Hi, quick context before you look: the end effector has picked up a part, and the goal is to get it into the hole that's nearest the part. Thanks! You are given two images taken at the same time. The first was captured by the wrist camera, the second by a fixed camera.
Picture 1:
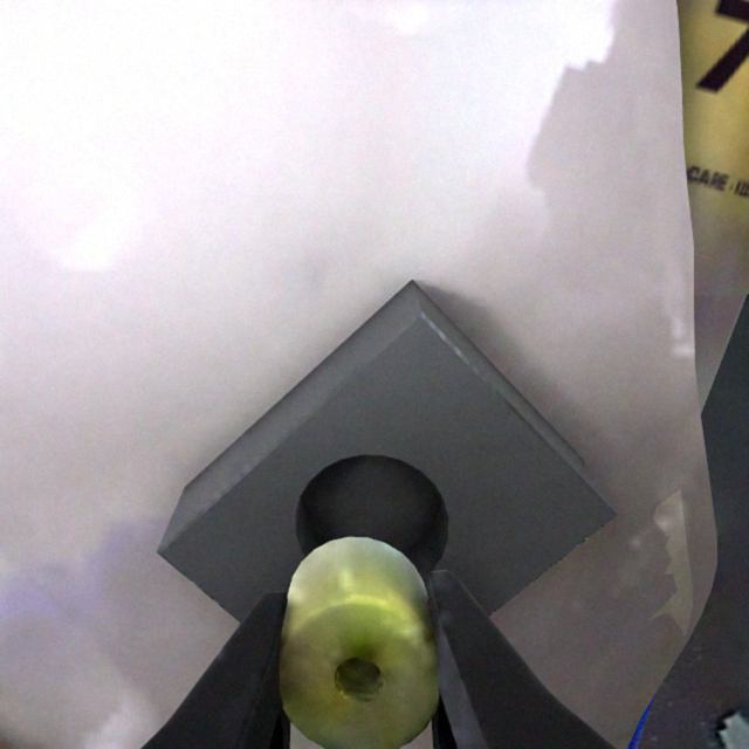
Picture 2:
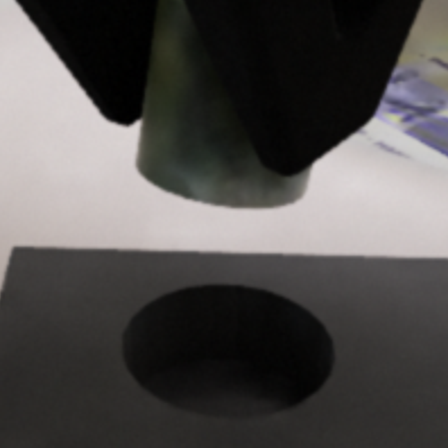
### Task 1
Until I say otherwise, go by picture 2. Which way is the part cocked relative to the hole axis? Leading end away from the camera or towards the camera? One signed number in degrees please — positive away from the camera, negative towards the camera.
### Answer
-9

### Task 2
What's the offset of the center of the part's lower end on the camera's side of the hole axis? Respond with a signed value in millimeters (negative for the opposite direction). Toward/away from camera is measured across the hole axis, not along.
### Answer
-2

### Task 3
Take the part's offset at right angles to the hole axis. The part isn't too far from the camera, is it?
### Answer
Yes, it is.

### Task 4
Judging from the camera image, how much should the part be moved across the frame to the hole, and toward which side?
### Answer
1 mm toward the right

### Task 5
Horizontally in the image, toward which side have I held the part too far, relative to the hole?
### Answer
The left.

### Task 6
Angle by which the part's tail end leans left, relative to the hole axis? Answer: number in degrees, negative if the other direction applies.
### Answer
-8

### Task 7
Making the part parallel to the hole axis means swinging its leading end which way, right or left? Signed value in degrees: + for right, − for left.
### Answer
8
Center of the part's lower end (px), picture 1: (358, 605)
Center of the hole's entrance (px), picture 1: (372, 526)
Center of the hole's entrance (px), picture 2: (226, 345)
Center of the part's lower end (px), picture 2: (219, 173)
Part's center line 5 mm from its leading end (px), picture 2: (227, 132)
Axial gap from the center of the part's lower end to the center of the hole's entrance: 23 mm
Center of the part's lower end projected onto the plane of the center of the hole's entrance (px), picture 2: (214, 335)
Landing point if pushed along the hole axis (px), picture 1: (358, 524)
